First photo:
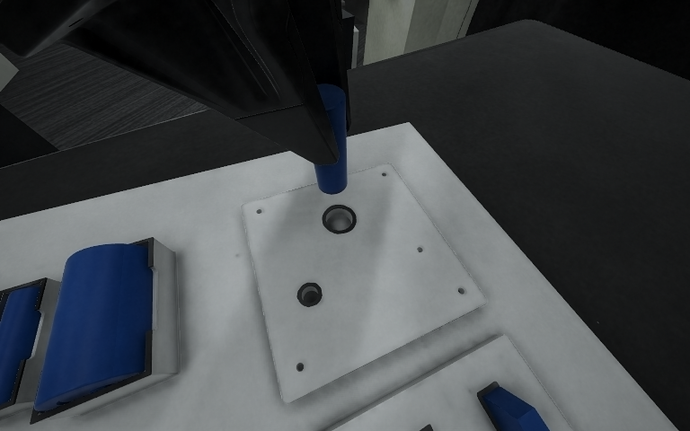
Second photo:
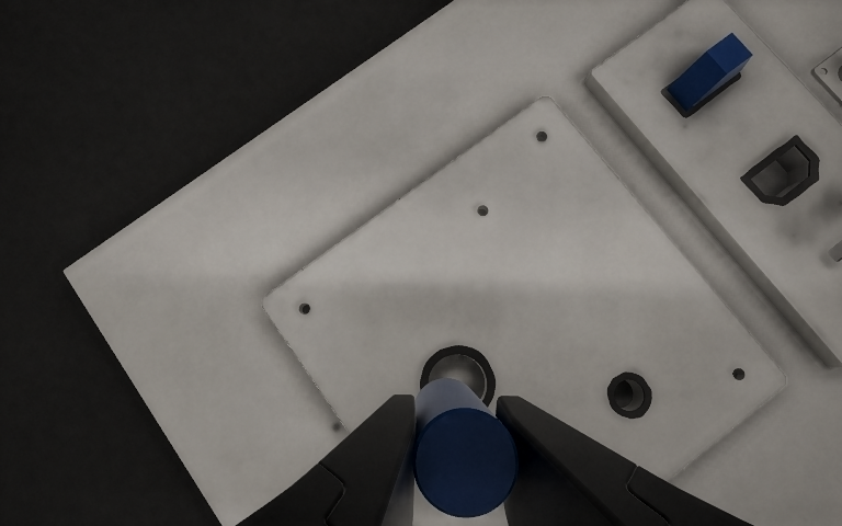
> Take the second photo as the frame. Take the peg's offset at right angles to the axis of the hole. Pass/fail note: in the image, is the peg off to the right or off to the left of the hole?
Off to the left
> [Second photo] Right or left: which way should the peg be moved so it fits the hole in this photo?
right
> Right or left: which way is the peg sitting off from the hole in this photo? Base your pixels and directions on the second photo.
left
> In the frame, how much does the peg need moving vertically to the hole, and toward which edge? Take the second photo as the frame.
5.3 mm, toward the top edge
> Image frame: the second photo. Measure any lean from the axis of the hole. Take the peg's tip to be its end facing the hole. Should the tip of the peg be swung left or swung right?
It should be swung right.
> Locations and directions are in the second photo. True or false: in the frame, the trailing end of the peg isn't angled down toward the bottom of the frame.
False
